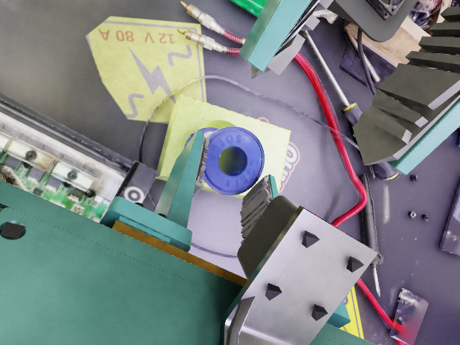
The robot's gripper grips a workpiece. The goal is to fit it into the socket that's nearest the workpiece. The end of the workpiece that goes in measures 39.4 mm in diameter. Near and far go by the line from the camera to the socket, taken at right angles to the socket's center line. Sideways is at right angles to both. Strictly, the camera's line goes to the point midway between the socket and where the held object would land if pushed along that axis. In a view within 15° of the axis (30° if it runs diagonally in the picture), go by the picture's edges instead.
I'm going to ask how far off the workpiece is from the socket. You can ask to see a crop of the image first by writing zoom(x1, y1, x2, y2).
zoom(130, 90, 270, 230)
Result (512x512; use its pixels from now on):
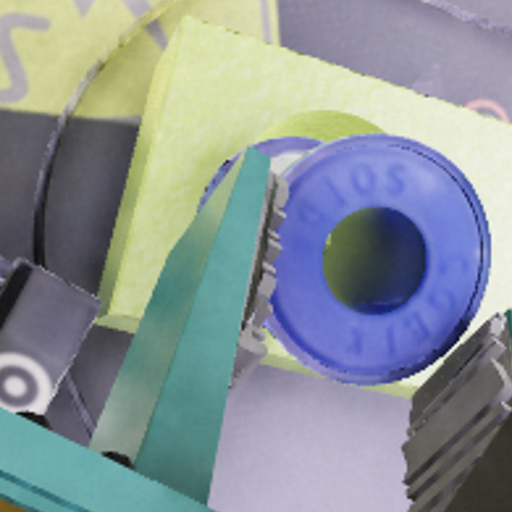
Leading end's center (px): (291, 233)
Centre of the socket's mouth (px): (331, 207)
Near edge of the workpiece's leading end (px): (202, 273)
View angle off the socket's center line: 19 degrees
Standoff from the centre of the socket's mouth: 8.7 mm
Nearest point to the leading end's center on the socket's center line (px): (344, 201)
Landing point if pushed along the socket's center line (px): (280, 238)
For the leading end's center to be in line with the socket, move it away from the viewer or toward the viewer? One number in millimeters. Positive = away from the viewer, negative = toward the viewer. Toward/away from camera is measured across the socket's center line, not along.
13.3
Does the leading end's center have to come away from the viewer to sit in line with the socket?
Yes
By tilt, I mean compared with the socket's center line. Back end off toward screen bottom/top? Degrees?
Toward screen bottom, 11°
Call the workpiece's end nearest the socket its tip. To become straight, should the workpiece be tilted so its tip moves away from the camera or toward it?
It should be tilted so its tip moves toward the camera.
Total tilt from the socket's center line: 12 degrees
